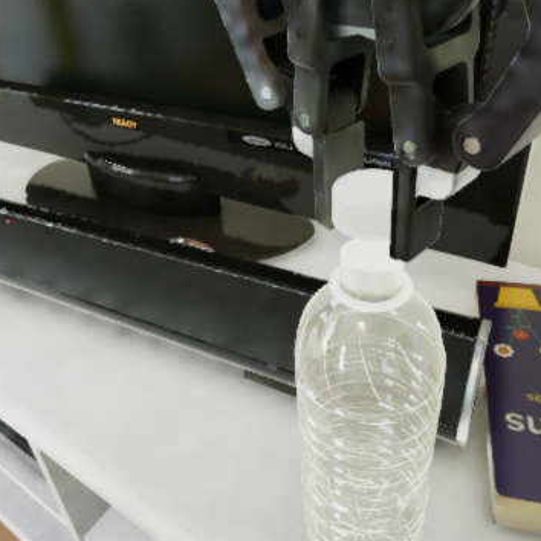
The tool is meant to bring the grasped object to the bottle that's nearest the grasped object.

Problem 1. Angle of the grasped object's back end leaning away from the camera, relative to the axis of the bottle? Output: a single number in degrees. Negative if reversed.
0

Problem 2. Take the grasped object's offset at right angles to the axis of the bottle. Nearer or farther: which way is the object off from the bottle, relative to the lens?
Nearer

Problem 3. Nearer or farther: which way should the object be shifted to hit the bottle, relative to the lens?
Farther

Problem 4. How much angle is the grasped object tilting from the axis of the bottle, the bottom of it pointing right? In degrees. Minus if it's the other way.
0

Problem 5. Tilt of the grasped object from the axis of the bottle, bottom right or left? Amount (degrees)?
0°
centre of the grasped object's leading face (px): [372, 219]
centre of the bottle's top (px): [371, 253]
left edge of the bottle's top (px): [339, 251]
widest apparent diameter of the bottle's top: 65 px
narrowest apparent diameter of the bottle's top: 37 px
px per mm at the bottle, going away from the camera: 1.5
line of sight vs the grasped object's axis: 58°
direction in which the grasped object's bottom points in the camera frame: [0.09, 0.85, 0.52]
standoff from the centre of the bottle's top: 16.7 mm
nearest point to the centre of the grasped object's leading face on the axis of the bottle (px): [373, 215]
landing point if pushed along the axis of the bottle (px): [371, 256]
